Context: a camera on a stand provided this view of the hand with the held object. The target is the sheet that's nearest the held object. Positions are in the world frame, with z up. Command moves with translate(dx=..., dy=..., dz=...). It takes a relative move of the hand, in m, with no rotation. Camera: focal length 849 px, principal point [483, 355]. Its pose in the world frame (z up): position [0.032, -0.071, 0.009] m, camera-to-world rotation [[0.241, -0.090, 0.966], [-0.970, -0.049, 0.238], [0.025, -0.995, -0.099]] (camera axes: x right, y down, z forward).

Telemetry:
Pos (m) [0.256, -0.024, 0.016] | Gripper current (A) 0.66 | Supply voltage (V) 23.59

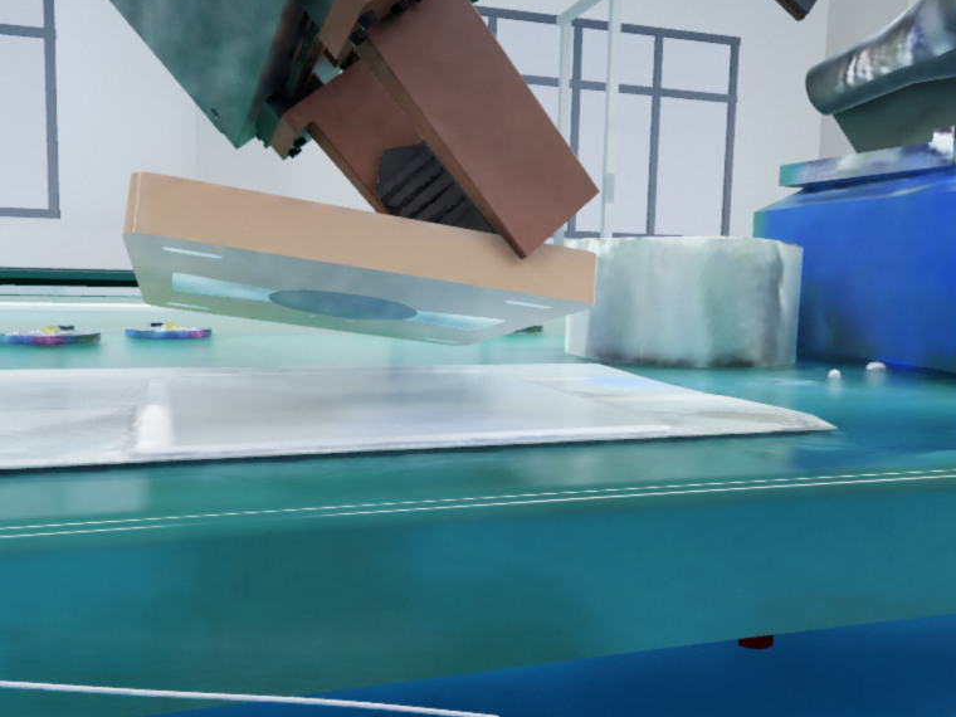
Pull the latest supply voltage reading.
23.59 V

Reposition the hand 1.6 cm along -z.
translate(dx=0.000, dy=0.000, dz=-0.016)
